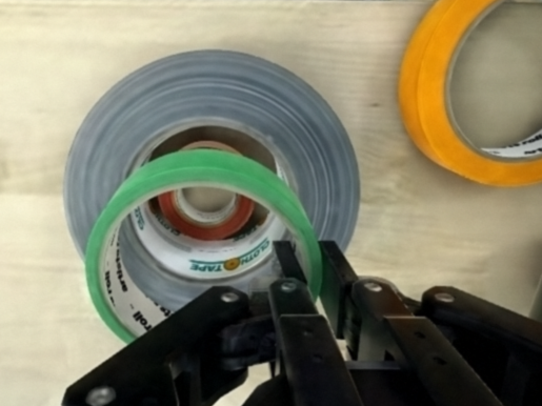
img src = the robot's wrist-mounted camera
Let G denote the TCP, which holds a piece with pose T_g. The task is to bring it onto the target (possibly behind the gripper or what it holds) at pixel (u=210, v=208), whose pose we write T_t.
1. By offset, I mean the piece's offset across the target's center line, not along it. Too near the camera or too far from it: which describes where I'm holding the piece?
Too far from it.
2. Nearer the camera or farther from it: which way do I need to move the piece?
Nearer the camera.
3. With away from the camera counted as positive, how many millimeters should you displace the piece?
-12 mm
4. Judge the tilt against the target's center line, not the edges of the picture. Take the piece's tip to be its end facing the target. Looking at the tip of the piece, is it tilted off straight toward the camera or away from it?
Toward
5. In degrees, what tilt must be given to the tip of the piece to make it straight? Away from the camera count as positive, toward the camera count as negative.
+4°
